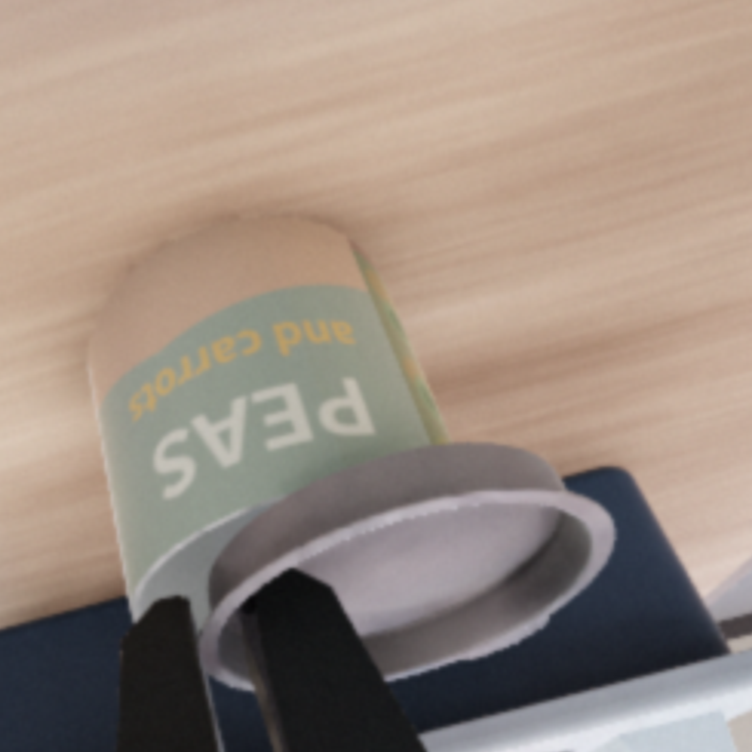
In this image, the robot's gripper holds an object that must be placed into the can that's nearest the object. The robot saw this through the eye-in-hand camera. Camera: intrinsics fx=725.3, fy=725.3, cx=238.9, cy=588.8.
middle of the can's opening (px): (308, 582)
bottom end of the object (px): (381, 559)
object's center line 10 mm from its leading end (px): (400, 612)
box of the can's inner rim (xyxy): [137, 482, 477, 651]
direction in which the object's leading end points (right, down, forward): [-0.21, -0.87, 0.45]
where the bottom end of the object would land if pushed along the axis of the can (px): (377, 547)
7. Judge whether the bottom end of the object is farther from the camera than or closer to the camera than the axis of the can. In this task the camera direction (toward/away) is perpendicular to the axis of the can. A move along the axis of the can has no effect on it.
closer
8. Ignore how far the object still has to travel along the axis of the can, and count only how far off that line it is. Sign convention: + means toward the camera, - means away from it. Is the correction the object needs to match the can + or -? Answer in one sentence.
The correction is -.
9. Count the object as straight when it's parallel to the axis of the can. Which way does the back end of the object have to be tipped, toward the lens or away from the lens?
Away from the lens
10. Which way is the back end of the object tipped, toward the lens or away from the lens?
Toward the lens
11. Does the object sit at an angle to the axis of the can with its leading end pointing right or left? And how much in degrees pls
0 degrees
